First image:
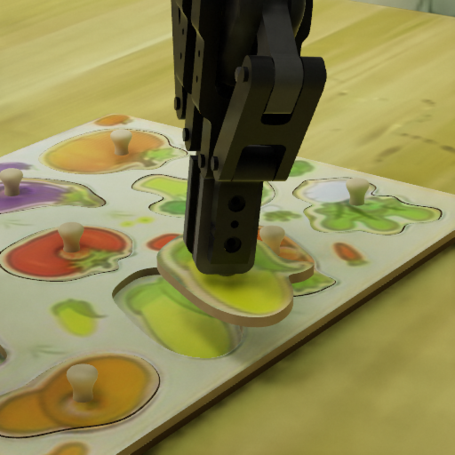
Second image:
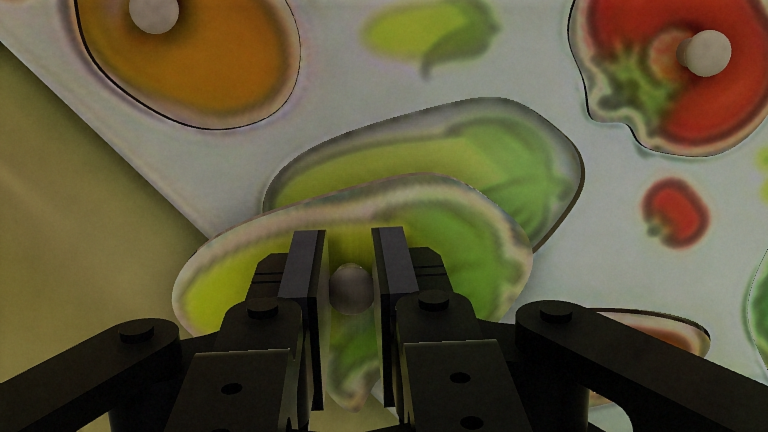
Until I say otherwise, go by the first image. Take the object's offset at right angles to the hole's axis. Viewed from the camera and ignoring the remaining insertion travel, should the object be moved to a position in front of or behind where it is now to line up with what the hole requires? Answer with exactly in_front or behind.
behind
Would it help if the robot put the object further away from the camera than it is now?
Yes
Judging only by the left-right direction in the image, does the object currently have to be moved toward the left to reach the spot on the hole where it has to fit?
Yes
